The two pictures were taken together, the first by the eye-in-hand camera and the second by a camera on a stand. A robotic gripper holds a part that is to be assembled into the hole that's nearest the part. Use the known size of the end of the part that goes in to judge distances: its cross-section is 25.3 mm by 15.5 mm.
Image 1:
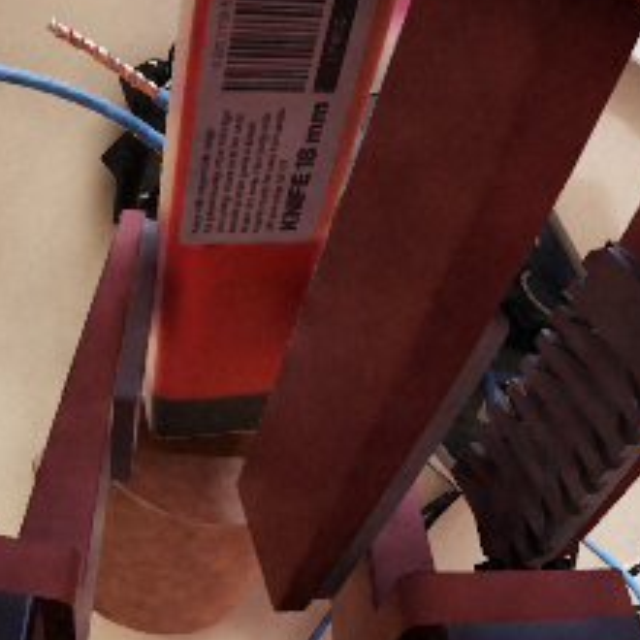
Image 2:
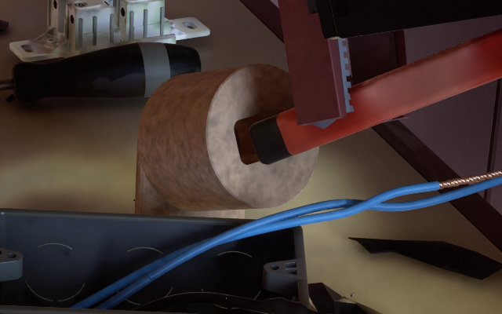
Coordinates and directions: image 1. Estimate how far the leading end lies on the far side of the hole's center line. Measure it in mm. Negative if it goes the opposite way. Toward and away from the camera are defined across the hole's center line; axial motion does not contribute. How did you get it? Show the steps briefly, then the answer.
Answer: Image 1: leading end at (205, 409), hole at (201, 427)
Image 2: leading end at (272, 140), hole at (265, 135)
Let g be the gap along the axis, d the offset away from image 1's camera, and s the offset to the right in image 1
s ≈ -0.8 mm
In image 1 it looks 3.7 mm out along the axis: 0.73 g + 0.68 d = 3.7
In image 2 it looks 1.8 mm across the axis (down is positive): 0.96 d - 0.29 s = 1.8
Solving: g = 3.5 mm, d = 1.6 mm
Final answer: 1.6
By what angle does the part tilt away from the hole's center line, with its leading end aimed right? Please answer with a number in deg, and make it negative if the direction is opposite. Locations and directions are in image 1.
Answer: 6
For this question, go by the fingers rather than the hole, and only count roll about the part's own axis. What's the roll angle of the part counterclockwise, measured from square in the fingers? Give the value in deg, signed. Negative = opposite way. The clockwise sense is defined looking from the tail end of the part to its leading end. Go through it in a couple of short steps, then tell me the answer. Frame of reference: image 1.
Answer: Across its leading end, its midline runs from (147, 413) to (261, 404)
Square in the fingers, that would run from (147, 402) to (262, 415)
So it's rolled about 13° counterclockwise
Final answer: 13
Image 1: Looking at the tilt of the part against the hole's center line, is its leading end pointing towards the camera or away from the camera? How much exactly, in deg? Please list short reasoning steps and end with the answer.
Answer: If it were straight, the part would be seen about 49° from end-on
It's seen about 34° from end-on
Its tail end leans 49 - 34 = 15° towards the camera, so its leading end points away from the camera
Final answer: Away, 15°
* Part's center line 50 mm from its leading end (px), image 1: (239, 234)
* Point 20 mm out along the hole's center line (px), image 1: (230, 356)
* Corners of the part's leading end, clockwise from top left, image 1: (142, 385), (254, 376), (269, 433), (152, 443)
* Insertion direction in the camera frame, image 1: [-0.32, 0.82, 0.47]
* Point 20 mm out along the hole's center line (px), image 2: (300, 132)
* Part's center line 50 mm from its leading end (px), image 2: (378, 98)
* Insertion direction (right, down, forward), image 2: [-0.61, 0.05, 0.79]
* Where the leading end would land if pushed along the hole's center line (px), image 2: (266, 140)
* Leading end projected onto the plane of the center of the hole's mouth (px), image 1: (200, 421)
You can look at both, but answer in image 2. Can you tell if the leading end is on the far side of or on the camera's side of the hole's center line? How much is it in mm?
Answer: Far side, 0.3 mm
